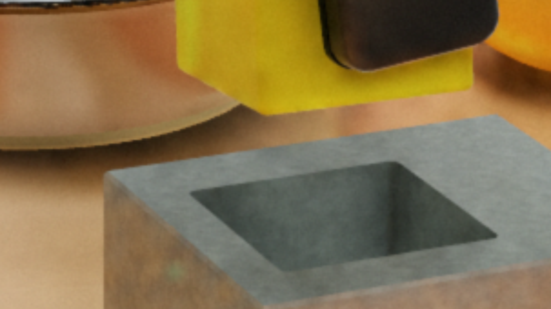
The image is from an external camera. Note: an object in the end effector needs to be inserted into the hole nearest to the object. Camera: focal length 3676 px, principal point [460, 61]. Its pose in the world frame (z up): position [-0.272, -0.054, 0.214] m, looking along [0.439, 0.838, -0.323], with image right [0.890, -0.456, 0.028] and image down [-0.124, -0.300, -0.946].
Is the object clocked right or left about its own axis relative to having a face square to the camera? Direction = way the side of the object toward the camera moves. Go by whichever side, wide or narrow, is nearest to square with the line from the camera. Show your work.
Across its leading end, its midline runs from [216, 93] to [427, 68]
Square to the camera, that would run from [208, 83] to [438, 78]
So it's rolled about 23° right
Answer: right
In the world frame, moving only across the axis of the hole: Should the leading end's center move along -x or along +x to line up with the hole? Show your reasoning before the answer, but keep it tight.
Move right ≈ 2.6 mm, along [0.90, -0.43, 0.00]
Move farther from the camera ≈ 0.6 mm, along [0.43, 0.90, 0.00]
x: 2.6 × 0.9 + 0.6 × 0.43 = 2.6 mm
Answer: +x
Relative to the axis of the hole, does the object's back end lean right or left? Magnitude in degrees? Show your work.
Leading end at [323, 80]
10 mm back along its center line: [321, 4]
If it were straight, that would be at [324, 6]
The difference has a component of 3.1 px left
At about 7.9 px/mm, that's 3.1 / 7.9 = 0.4 mm
Its back end leans asin(0.4 / 10) = 2° that way, so its leading end points right
Answer: 2 degrees left
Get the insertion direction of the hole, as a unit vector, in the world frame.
[0.00, 0.00, -1.00]
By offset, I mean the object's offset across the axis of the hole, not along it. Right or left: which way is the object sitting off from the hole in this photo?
left
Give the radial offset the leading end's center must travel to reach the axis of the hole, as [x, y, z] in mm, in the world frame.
[2.6, -0.6, 0.0]
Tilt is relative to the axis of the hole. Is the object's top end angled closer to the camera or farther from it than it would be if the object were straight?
It's angled farther from the camera.
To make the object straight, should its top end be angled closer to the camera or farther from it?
It should be angled closer to the camera.
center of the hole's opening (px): [341, 214]
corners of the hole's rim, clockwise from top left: [186, 191], [395, 160], [501, 237], [283, 272]
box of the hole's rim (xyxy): [186, 160, 501, 272]
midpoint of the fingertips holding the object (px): [344, 31]
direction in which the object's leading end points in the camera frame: [0.01, 0.97, 0.22]
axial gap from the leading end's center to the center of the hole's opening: 18.4 mm
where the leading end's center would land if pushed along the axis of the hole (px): [321, 215]
